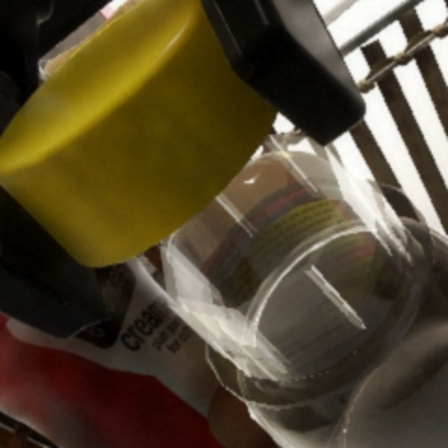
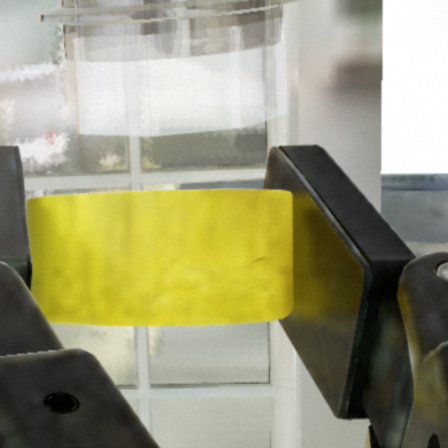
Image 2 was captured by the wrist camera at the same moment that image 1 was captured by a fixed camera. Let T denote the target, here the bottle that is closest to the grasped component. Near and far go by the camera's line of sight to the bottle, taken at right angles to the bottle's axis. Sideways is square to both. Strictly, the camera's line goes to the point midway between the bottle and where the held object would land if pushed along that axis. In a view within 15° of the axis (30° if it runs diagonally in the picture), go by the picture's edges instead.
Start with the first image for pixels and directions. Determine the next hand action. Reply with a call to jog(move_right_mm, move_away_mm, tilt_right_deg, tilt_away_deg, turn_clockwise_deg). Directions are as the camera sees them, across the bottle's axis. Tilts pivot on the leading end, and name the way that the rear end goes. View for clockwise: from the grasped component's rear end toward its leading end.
jog(1.8, -7.1, -1, -14, 0)
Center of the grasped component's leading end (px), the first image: [178, 164]
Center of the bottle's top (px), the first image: [251, 219]
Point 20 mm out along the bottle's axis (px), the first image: [157, 119]
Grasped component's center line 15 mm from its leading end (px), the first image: [99, 79]
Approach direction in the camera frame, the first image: [0.53, 0.65, 0.55]
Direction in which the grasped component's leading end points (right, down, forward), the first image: [0.61, 0.72, 0.33]
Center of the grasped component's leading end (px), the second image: [156, 195]
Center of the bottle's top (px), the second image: [174, 120]
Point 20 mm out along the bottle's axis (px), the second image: [179, 263]
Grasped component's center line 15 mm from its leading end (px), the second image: [158, 309]
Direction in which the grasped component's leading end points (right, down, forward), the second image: [-0.02, -1.00, -0.01]
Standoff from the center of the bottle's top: 8.9 mm
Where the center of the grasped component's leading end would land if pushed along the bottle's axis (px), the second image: [153, 128]
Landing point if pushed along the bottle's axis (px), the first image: [218, 205]

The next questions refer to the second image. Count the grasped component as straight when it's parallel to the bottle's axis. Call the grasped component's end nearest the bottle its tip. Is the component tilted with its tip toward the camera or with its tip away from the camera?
It's tilted 14° with its tip away from the camera.

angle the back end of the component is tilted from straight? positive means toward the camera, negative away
+14°
